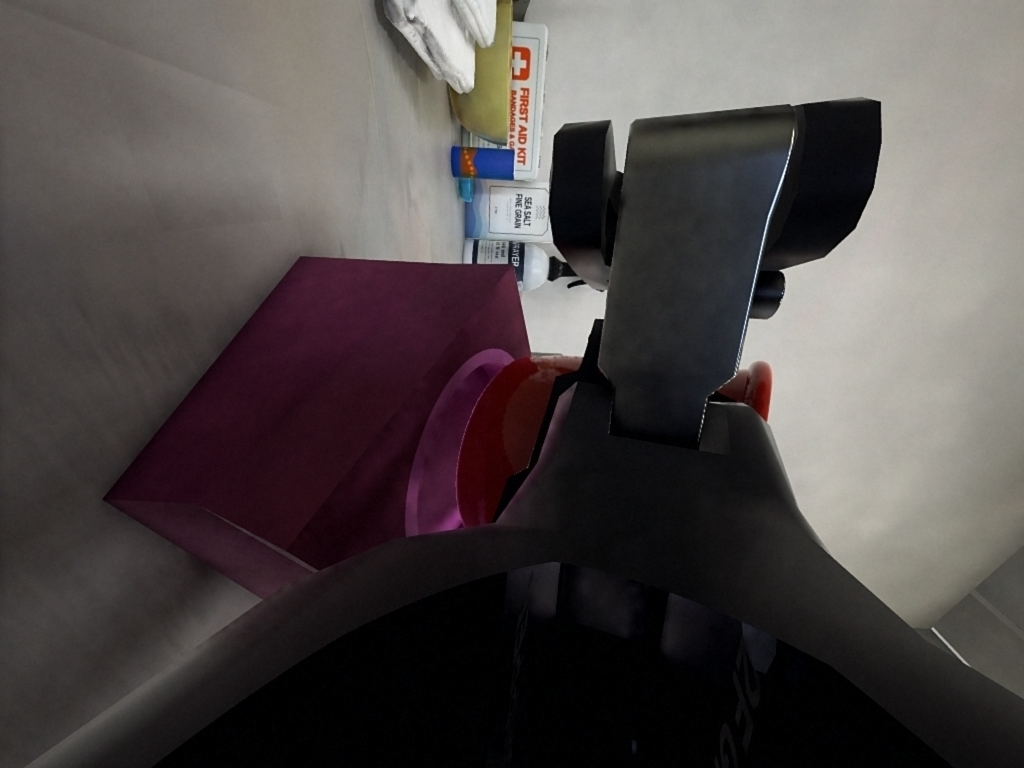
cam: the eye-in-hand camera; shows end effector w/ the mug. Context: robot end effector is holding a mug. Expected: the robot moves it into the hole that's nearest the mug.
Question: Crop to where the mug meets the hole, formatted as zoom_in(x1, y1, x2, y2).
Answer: zoom_in(320, 270, 680, 630)
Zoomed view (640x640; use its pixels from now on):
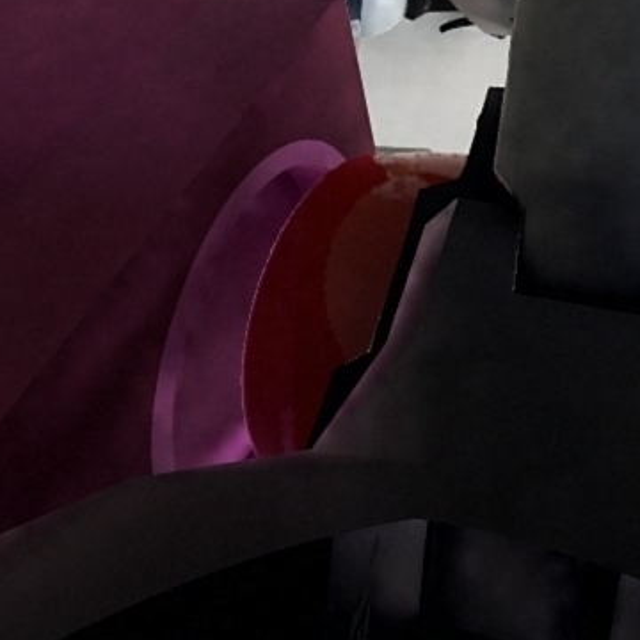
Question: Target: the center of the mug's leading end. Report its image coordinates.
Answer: (345, 316)
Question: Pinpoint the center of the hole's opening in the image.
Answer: (290, 339)
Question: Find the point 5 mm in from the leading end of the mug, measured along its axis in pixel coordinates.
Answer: (362, 321)
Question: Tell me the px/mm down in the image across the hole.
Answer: 4.4
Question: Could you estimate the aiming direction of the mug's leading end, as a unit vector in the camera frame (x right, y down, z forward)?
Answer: [-0.84, -0.14, 0.52]
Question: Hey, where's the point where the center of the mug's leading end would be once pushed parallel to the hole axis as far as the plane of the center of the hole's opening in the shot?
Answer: (311, 308)
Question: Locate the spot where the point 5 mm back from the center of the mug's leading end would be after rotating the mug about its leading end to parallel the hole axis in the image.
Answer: (364, 320)
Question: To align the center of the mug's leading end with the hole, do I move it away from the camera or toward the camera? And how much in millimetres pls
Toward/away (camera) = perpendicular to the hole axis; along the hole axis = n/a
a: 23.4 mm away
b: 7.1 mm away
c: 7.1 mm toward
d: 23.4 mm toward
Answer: c
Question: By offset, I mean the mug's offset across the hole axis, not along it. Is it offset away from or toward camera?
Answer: Away
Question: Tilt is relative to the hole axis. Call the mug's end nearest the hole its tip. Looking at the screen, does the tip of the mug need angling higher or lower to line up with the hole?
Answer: Lower
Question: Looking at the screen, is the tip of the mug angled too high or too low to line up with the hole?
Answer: Too high
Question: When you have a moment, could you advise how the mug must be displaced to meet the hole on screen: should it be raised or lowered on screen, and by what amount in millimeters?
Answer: Lowered, 8.5 mm
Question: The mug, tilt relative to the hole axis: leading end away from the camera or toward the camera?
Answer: Away
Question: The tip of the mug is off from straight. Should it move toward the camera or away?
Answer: toward
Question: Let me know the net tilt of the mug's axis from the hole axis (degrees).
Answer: 8
